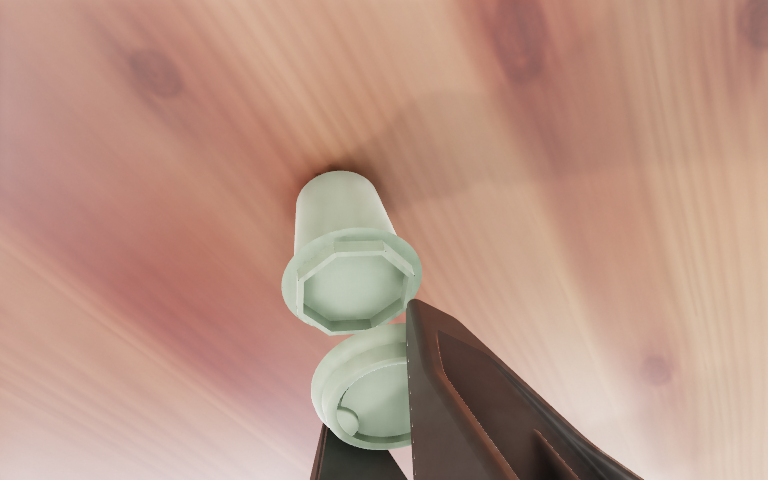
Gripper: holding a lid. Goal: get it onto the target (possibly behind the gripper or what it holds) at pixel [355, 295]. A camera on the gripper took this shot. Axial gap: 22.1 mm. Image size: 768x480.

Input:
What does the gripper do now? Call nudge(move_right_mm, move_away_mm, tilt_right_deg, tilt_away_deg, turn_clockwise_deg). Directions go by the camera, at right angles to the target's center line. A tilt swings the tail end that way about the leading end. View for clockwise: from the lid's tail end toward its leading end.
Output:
nudge(-4.0, -6.8, 0, 4, 0)
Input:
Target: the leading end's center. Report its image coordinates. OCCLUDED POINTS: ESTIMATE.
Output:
x=390, y=381
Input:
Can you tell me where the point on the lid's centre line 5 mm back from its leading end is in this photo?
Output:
x=395, y=398
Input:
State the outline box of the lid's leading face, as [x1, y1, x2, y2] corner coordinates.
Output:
[310, 322, 468, 431]
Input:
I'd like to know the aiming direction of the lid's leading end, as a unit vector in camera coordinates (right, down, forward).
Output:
[-0.17, -0.58, 0.80]
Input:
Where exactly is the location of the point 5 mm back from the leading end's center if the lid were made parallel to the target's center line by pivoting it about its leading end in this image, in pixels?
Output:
x=395, y=399
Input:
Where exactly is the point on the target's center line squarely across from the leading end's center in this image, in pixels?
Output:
x=369, y=366
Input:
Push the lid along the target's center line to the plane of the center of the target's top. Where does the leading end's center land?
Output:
x=374, y=310
